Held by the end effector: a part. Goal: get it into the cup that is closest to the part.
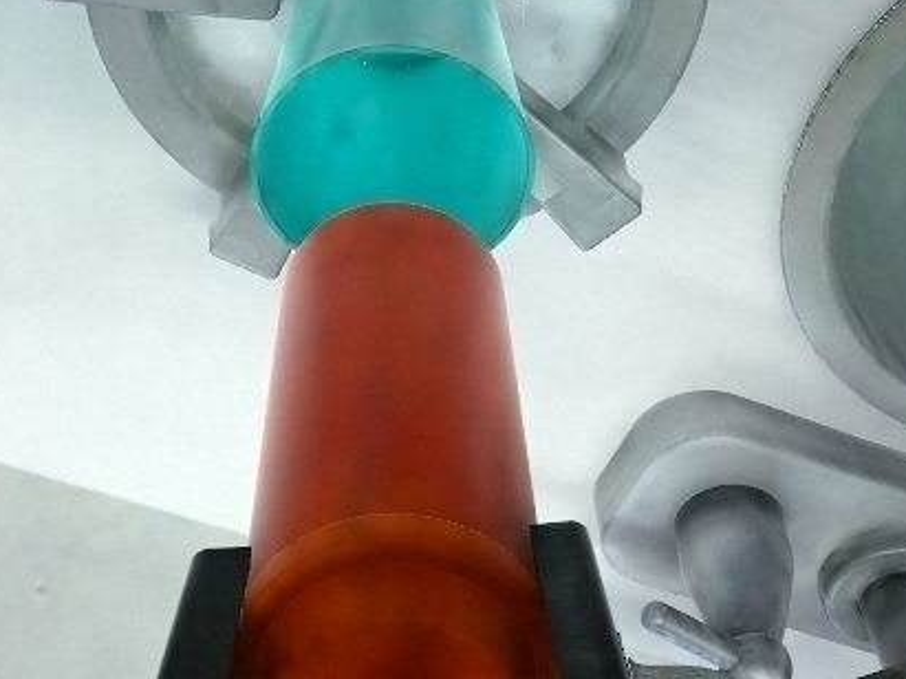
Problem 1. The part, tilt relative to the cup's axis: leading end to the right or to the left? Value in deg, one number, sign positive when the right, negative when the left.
1
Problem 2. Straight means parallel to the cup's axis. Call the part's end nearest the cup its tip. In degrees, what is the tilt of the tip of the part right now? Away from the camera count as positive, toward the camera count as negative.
+7°
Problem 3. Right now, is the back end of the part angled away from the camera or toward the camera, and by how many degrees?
Toward the camera, 7 degrees
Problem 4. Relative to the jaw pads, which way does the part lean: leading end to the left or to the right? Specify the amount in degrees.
Right, 2°
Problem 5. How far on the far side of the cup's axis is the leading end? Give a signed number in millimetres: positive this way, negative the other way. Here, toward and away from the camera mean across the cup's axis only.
6
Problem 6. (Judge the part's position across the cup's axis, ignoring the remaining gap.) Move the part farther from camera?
No
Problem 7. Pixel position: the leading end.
[393, 296]
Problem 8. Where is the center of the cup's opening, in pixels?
[392, 171]
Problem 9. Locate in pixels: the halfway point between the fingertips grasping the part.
[394, 606]
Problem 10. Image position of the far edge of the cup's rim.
[390, 279]
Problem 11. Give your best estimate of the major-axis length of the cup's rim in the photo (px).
269 px
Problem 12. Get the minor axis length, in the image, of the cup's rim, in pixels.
223 px
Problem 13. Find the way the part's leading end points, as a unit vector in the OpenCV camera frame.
[0.03, -0.44, 0.90]
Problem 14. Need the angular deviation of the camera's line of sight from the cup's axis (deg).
34°
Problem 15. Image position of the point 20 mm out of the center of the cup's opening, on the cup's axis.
[391, 241]
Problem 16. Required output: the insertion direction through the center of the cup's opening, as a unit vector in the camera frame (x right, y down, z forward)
[0.02, -0.55, 0.84]
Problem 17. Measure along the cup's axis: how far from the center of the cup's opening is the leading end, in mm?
26 mm
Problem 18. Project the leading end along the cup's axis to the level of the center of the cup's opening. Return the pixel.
[394, 200]
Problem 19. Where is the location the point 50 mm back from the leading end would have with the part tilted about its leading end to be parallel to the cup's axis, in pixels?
[389, 537]
